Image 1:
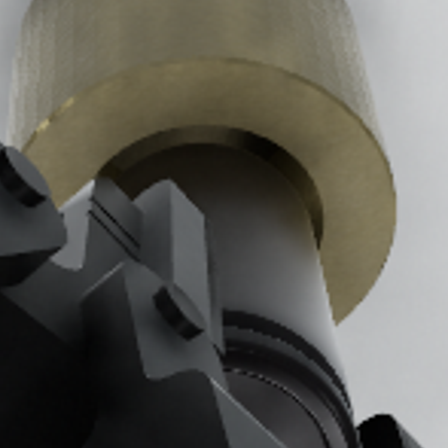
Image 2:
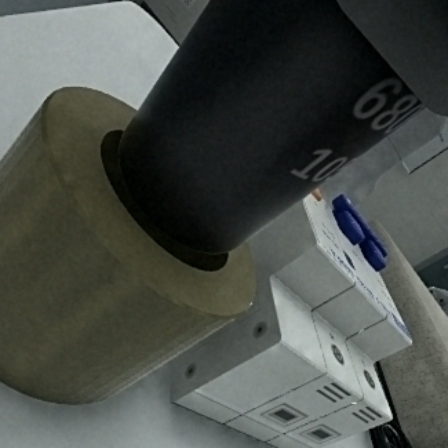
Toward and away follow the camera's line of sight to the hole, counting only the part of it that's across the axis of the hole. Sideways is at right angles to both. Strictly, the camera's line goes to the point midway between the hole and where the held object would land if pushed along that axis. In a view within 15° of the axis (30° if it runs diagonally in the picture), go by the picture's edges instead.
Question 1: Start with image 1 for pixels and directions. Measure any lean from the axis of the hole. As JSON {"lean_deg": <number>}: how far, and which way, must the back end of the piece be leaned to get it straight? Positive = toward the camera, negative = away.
{"lean_deg": -16}
